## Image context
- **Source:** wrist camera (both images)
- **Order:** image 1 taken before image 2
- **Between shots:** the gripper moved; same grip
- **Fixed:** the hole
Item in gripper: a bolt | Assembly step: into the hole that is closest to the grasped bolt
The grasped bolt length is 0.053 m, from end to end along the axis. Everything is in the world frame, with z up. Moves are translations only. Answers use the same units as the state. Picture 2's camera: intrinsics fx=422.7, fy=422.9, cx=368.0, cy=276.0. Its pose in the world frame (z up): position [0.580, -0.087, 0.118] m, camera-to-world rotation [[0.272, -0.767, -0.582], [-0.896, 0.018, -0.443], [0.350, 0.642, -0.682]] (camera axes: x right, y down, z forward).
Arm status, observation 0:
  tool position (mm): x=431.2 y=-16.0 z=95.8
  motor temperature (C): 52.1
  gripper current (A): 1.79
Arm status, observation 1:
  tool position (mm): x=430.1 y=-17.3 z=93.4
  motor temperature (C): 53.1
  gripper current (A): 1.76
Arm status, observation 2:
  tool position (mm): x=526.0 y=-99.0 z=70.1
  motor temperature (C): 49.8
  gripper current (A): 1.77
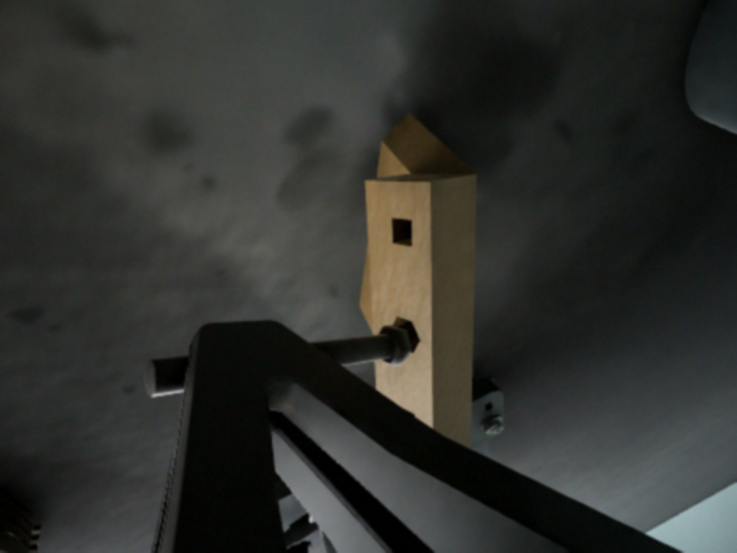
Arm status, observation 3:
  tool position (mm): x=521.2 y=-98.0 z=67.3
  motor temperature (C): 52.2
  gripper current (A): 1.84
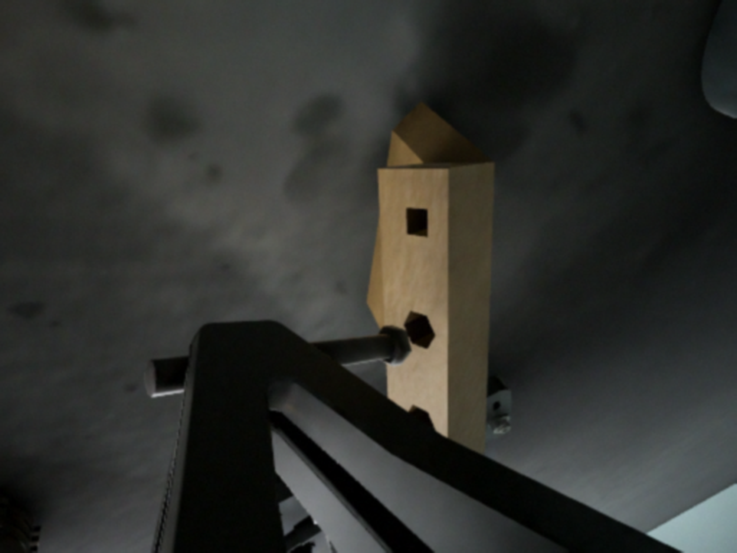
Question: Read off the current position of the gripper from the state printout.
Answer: x=521.2 y=-98.0 z=67.3
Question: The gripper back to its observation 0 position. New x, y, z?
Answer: x=431.2 y=-16.0 z=95.8
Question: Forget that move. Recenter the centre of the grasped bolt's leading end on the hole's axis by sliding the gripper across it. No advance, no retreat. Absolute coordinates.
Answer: x=518.3 y=-97.1 z=65.0
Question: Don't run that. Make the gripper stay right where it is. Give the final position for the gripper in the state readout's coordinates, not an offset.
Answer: x=521.2 y=-98.0 z=67.3
